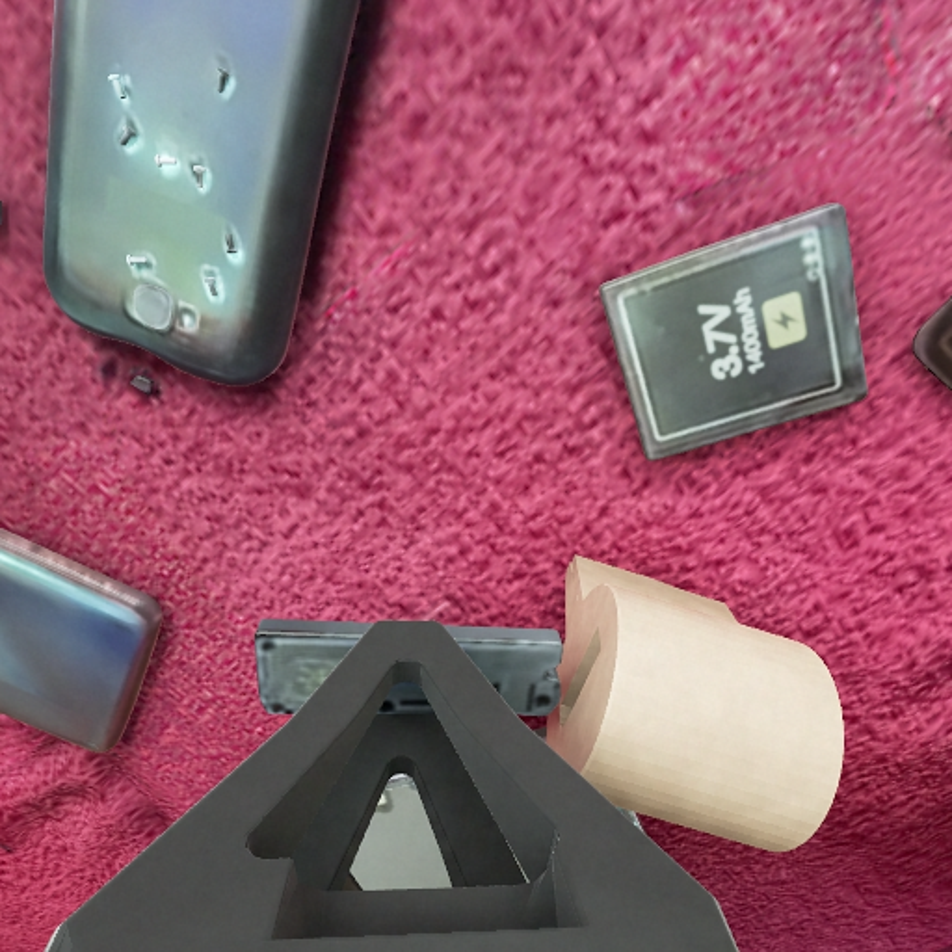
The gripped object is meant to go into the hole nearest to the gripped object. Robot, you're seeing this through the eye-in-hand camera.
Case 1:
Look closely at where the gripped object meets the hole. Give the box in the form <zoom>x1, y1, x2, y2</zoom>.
<zoom>110, 362, 700, 952</zoom>
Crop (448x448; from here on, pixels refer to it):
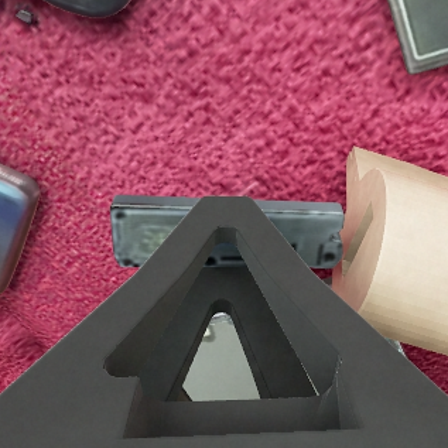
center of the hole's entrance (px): [356, 241]
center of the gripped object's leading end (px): [343, 236]
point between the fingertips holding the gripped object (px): [225, 231]
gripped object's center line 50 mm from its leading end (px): [171, 234]
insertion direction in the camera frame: [0.95, 0.30, 0.04]
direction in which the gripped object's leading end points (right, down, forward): [0.99, 0.05, 0.10]
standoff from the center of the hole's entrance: 4 mm
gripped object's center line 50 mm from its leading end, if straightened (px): [180, 188]
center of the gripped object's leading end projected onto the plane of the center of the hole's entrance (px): [357, 240]
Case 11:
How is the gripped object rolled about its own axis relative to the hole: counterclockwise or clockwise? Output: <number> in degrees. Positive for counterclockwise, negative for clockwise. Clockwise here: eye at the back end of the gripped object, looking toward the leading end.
+2.5
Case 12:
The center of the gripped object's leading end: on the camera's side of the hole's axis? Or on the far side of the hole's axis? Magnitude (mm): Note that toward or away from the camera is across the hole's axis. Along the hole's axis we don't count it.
0 mm
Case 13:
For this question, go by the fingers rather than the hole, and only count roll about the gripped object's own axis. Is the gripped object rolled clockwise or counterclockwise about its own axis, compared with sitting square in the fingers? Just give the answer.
counterclockwise
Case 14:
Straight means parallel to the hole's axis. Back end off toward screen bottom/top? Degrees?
Toward screen bottom, 14.9°
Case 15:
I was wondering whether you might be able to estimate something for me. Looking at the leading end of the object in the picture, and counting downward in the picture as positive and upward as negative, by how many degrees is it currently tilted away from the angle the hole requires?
-14.9°
